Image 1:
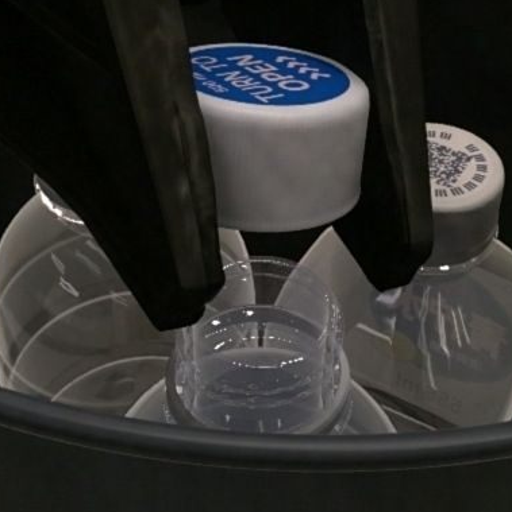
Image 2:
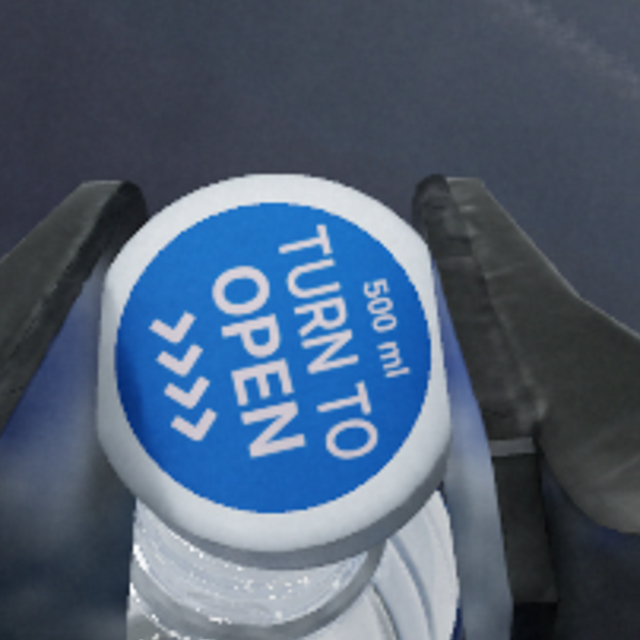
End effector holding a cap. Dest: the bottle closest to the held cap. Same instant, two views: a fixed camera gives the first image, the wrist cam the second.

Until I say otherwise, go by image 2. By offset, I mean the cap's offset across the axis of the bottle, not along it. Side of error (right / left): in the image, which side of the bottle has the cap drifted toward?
Right

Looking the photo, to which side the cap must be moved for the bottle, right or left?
Left

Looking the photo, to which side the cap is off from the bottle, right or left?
Right

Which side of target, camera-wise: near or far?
Near.

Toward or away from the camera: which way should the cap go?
Away from the camera

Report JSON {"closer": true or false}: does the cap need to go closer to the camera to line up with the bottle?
{"closer": false}

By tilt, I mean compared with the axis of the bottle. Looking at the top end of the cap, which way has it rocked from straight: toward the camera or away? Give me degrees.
Toward the camera, 13°

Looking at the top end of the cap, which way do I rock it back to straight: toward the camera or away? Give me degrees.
Away from the camera, 13°

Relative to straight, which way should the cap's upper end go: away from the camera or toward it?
Its upper end should go away from the camera.

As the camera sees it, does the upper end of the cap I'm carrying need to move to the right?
Yes
